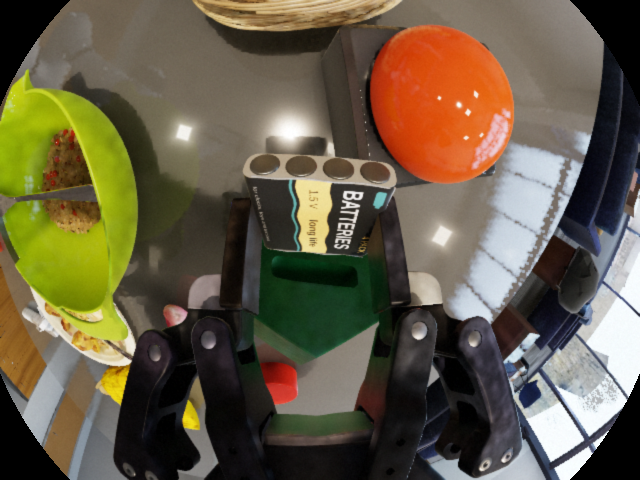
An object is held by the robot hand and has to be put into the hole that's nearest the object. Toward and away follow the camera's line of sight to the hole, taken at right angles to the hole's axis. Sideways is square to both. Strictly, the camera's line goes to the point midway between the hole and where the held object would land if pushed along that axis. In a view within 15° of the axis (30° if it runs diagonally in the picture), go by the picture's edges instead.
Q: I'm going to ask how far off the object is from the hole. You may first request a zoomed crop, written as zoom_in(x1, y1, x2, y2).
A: zoom_in(200, 130, 410, 340)
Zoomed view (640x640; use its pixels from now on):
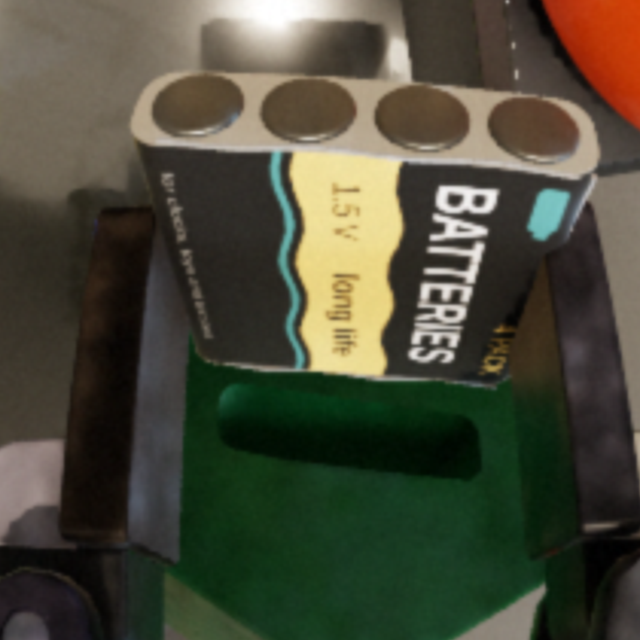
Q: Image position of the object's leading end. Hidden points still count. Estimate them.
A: [354, 344]
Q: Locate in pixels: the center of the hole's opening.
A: [354, 433]
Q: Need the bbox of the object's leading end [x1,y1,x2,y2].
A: [190, 299, 513, 392]
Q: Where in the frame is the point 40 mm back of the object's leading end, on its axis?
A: [364, 133]
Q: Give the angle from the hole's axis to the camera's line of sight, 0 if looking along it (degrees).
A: 32 deg
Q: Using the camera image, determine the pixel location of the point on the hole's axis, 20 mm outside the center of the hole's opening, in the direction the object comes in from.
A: [390, 372]
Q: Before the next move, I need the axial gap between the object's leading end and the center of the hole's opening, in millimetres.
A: 25 mm
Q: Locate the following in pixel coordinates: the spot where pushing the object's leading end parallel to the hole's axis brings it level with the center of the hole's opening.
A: [314, 428]
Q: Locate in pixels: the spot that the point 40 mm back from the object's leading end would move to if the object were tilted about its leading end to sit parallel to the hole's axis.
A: [459, 125]
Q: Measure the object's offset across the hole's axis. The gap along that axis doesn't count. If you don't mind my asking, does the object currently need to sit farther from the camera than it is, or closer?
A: farther
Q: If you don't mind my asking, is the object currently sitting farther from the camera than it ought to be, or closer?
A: closer
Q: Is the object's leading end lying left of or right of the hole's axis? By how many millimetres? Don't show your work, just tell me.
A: Left, 6 mm
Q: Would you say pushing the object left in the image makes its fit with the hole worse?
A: Yes
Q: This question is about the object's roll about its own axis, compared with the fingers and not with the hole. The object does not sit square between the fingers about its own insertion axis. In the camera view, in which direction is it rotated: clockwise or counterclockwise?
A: Clockwise
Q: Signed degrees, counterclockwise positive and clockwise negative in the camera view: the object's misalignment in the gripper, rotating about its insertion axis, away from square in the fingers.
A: -5°
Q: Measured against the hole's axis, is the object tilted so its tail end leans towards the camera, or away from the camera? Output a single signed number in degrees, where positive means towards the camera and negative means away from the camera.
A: 10
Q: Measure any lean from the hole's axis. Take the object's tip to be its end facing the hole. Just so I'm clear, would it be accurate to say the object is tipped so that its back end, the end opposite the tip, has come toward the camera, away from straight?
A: Yes
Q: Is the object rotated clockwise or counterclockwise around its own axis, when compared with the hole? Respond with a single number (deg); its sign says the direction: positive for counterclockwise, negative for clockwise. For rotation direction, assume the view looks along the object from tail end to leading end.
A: -4
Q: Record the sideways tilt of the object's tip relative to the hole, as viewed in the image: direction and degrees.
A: Right, 11°
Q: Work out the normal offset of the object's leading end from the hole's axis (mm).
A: 7 mm
